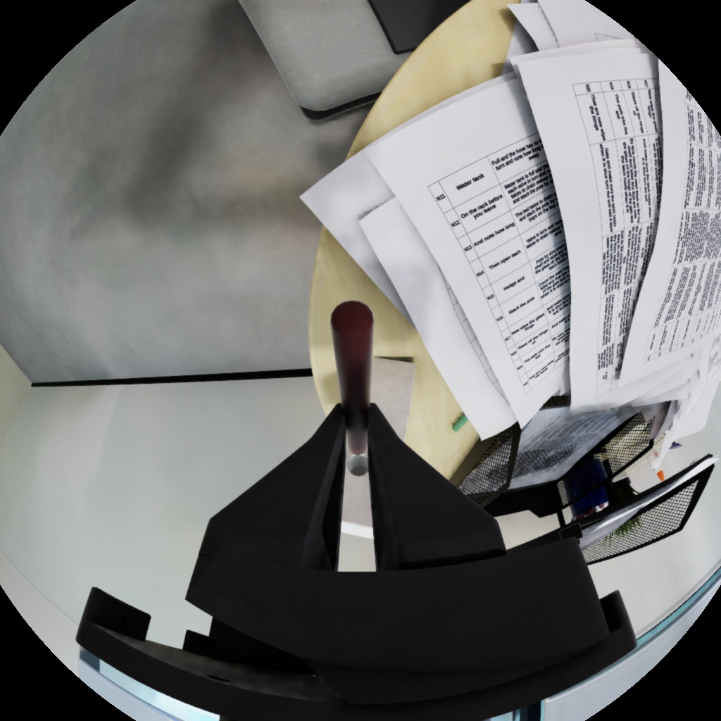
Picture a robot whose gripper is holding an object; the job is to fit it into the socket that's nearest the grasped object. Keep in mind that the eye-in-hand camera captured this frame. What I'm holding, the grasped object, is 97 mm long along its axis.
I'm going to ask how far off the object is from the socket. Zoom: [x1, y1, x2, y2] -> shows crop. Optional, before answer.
[320, 400, 430, 510]
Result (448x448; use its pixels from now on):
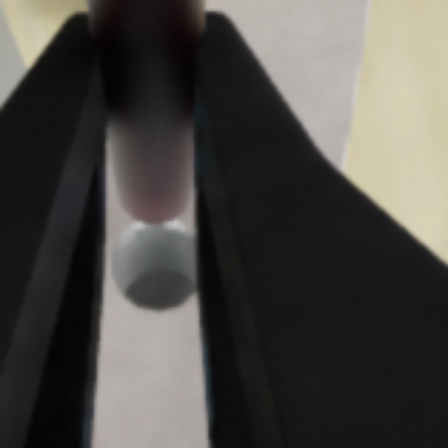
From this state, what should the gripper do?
Tilt the object's tail end 9° away from the camera, pivoting on its leading end. Shift the object 0.004 m toward the camera. Then slide it straight in.
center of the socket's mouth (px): (158, 262)
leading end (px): (155, 184)
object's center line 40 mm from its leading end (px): (149, 58)
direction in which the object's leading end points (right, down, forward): [0.01, 0.57, 0.82]
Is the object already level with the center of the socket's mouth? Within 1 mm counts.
no
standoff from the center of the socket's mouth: 0.015 m
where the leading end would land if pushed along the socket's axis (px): (159, 234)
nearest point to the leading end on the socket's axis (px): (153, 214)
